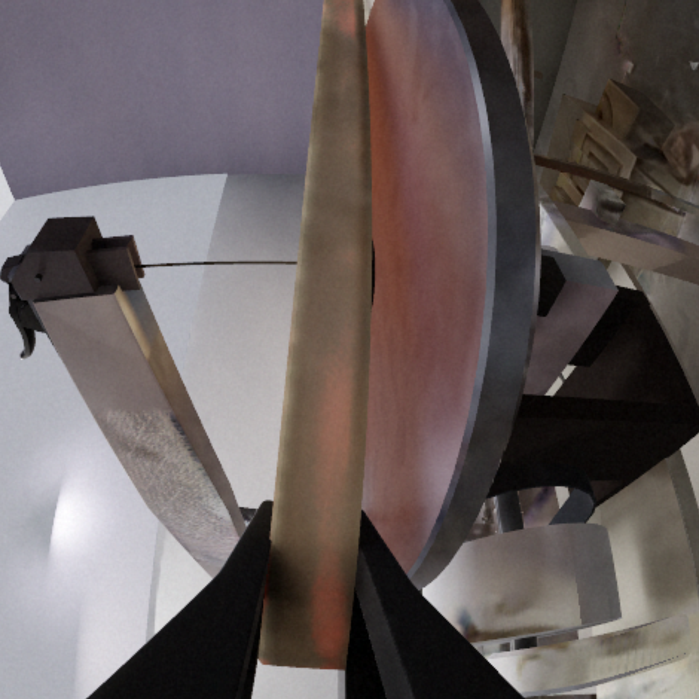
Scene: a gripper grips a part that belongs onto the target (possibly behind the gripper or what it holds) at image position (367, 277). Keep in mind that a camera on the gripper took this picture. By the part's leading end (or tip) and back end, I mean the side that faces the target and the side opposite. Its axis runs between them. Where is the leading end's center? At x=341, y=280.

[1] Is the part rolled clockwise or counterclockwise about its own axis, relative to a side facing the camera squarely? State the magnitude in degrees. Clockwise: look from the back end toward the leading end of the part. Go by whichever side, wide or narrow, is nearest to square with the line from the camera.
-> Counterclockwise, 32°
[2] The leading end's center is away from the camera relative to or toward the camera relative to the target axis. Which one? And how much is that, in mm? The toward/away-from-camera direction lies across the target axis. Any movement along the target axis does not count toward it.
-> Can't tell exactly from this view: somewhere between 12.0 mm toward and 4.0 mm away. I'd look again from closer, or from another side.
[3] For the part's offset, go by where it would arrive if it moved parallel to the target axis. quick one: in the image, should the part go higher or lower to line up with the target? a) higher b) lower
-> a
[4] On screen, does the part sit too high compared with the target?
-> No
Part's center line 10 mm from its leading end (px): x=316, y=277
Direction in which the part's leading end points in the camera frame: [1.00, 0.10, 0.00]
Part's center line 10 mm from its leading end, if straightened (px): x=316, y=279
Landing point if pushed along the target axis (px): x=367, y=281
